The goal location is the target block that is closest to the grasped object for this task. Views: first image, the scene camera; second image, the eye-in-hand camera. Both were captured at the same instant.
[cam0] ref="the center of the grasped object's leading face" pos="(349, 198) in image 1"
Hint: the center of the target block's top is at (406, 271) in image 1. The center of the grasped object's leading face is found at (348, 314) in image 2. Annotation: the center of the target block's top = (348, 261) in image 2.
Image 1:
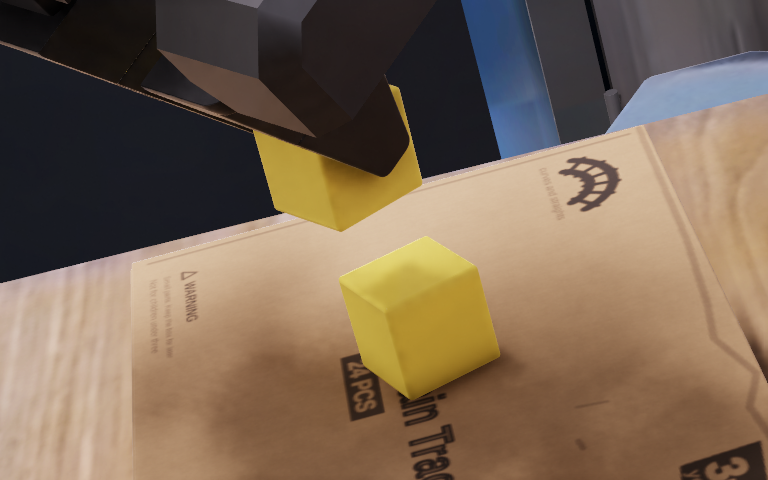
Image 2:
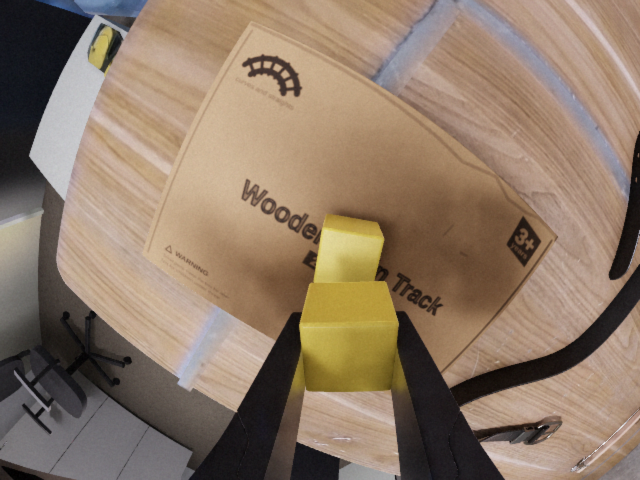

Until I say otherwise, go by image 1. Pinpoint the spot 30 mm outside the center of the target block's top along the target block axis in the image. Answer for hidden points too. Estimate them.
(375, 158)
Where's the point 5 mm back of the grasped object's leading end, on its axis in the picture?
(344, 179)
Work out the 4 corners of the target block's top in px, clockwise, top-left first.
(335, 276), (427, 233), (478, 265), (384, 310)
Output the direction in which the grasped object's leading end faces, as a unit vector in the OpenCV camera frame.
[0.23, 0.87, 0.44]
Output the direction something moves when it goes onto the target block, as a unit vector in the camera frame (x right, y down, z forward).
[0.24, 0.87, 0.43]
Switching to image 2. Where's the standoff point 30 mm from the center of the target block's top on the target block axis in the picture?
(348, 297)
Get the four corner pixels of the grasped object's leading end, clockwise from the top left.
(309, 281), (386, 280), (382, 342), (313, 343)
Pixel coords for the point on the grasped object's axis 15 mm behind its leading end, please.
(348, 340)
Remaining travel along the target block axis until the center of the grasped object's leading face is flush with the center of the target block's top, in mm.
24.5 mm
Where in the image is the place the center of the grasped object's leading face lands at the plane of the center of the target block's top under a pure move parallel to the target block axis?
(347, 282)
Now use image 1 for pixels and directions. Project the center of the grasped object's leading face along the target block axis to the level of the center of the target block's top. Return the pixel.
(375, 289)
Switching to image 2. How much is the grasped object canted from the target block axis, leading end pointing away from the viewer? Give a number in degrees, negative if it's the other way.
0.8
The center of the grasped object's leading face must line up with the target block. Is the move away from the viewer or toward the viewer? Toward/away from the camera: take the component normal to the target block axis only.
toward
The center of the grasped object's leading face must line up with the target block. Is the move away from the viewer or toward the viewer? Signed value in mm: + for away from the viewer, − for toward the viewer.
-9.6
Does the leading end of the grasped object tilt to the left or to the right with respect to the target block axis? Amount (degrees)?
0.6 degrees left
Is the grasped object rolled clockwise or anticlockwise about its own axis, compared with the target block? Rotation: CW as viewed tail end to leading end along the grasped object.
anticlockwise
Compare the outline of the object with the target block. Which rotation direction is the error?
Counterclockwise
